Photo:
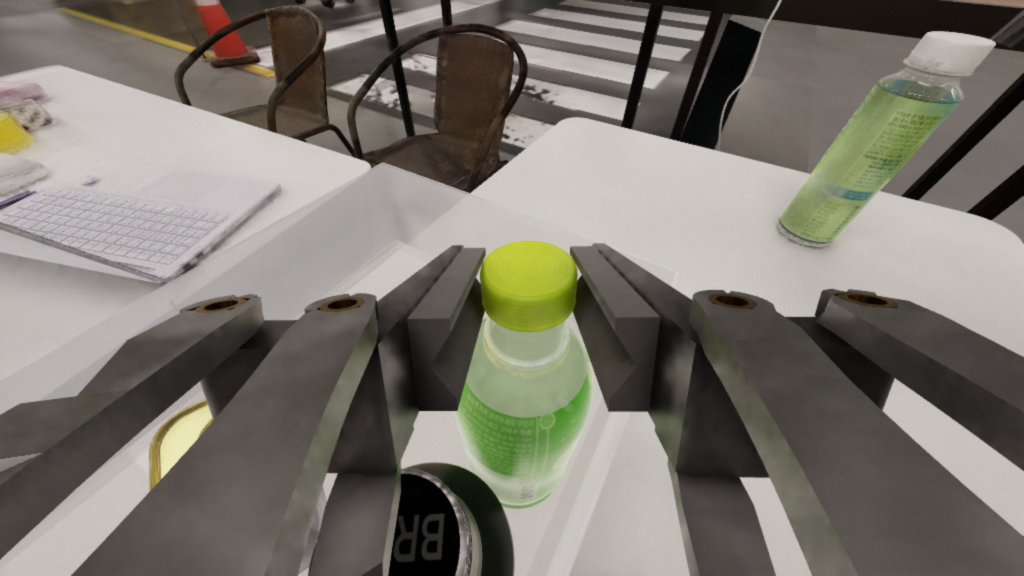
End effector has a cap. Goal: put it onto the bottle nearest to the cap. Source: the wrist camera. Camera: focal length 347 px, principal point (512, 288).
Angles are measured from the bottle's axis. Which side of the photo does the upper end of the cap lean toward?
The left.
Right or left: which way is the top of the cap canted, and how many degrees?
Left, 4 degrees
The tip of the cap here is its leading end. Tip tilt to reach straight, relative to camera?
6° away from the camera.
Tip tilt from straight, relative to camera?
6° toward the camera.
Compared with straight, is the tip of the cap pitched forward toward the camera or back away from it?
The tip is pitched forward toward the camera.
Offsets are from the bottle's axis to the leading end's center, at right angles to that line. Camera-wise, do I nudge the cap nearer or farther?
nearer
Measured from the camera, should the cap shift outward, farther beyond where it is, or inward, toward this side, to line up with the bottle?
Inward
